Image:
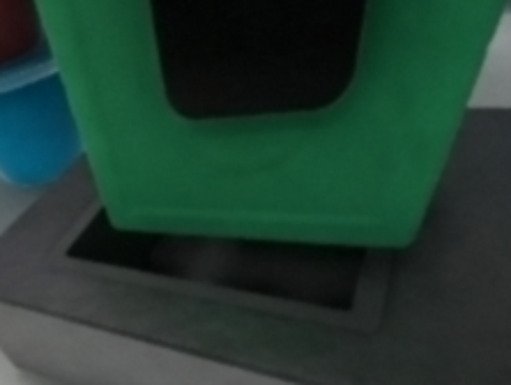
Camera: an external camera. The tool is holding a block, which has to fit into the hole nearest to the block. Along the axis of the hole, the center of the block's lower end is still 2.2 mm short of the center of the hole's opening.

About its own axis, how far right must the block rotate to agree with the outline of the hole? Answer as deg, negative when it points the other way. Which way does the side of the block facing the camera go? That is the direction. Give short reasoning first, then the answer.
Across its leading end, its midline runs from (155, 164) to (412, 162)
Matched to the hole, that would run from (159, 159) to (412, 168)
So it's rolled about 4° right
So: -4
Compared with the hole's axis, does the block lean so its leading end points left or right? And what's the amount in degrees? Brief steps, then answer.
Leading end at (269, 163)
10 mm back along its center line: (269, 115)
If it were straight, that would be at (271, 115)
The difference has a component of 1.2 px left
At about 5.29 px/mm, that's 1.2 / 5.29 = 0.2 mm
Its rear end leans asin(0.2 / 10) = 1° that way, so its leading end points right
So: right, 1 deg
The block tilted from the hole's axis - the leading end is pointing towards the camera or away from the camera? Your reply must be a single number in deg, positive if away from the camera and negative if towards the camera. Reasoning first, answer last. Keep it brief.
Leading end at (269, 163)
10 mm back along its center line: (269, 115)
If it were straight, that would be at (271, 115)
The difference has a component of 0.3 px away from the camera
At about 2.32 px/mm, that's 0.3 / 2.32 = 0.1 mm
Its rear end leans asin(0.1 / 10) = 1° that way, so its leading end points towards the camera
So: -1
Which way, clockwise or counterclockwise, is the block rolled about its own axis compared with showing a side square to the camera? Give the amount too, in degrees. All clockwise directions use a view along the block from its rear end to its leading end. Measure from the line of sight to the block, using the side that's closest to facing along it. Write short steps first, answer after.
Across its leading end, its midline runs from (155, 164) to (412, 162)
Square to the camera, that would run from (150, 175) to (410, 149)
So it's rolled about 11° clockwise
So: clockwise, 11 deg
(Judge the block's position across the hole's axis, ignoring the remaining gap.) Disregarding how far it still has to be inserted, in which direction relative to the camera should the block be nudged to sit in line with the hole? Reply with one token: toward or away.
toward
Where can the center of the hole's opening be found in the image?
(236, 190)
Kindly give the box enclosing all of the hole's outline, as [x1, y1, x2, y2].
[61, 124, 400, 313]
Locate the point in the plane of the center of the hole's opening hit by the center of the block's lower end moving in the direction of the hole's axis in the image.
(268, 173)
